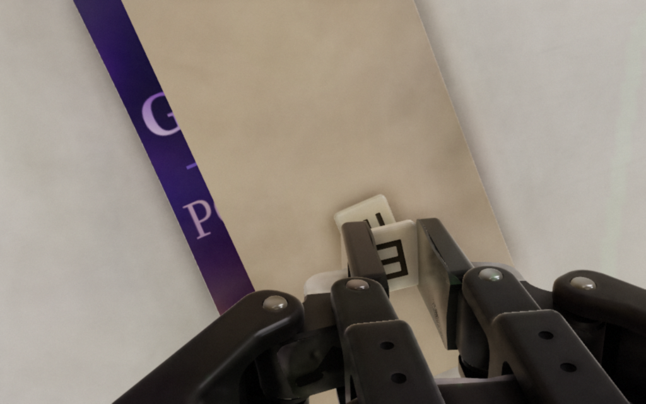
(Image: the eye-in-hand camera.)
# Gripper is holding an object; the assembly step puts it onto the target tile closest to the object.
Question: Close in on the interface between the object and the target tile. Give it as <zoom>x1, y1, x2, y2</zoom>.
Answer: <zoom>310, 160, 460, 310</zoom>
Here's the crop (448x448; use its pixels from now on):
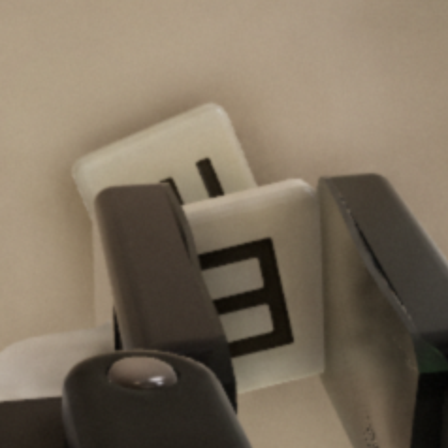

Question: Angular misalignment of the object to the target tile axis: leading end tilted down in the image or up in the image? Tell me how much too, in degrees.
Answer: 0.3 degrees down

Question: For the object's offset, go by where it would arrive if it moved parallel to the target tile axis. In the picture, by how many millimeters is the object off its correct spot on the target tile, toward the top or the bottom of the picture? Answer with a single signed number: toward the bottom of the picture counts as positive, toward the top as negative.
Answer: +3 mm

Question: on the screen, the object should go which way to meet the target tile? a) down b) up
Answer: b

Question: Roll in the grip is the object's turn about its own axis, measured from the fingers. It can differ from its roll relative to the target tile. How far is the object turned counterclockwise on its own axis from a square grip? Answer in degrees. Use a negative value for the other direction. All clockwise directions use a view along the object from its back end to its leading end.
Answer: 10.2

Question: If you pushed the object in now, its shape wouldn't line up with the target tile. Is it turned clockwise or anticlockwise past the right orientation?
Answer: It's turned clockwise past it.

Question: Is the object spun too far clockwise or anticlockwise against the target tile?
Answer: clockwise
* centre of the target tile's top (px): [178, 210]
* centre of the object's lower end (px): [234, 287]
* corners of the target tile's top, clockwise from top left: [68, 167], [223, 101], [285, 252], [133, 317]
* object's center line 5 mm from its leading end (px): [243, 298]
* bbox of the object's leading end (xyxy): [122, 174, 345, 398]
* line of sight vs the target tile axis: 13.4 degrees
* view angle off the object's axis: 16.4 degrees
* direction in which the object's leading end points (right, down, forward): [-0.06, -0.13, 0.99]

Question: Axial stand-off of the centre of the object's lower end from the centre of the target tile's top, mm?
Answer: Hard to tell when looking along the axis: probably 8 to 29 mm. A look from the side would settle it.
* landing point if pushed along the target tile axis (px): [198, 236]
